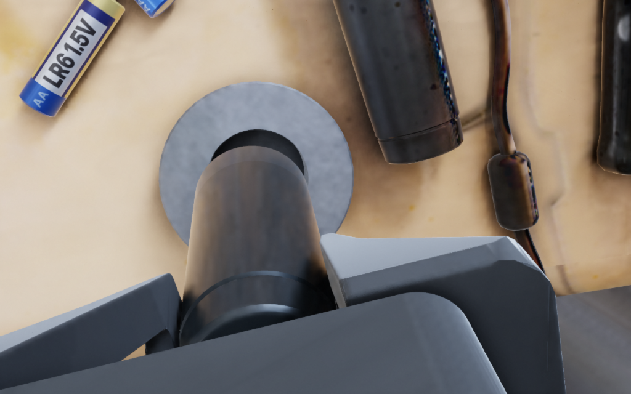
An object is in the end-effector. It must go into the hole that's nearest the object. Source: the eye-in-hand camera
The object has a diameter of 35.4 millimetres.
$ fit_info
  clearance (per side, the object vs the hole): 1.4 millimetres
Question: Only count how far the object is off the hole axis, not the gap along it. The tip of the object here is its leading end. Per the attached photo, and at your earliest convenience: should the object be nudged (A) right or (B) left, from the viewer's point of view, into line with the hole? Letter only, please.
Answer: A
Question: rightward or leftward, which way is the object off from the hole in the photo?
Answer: leftward
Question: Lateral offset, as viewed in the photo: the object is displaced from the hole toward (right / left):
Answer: Left
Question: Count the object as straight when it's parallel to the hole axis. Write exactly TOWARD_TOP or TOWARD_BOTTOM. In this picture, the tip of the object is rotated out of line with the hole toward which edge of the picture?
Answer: TOWARD_TOP
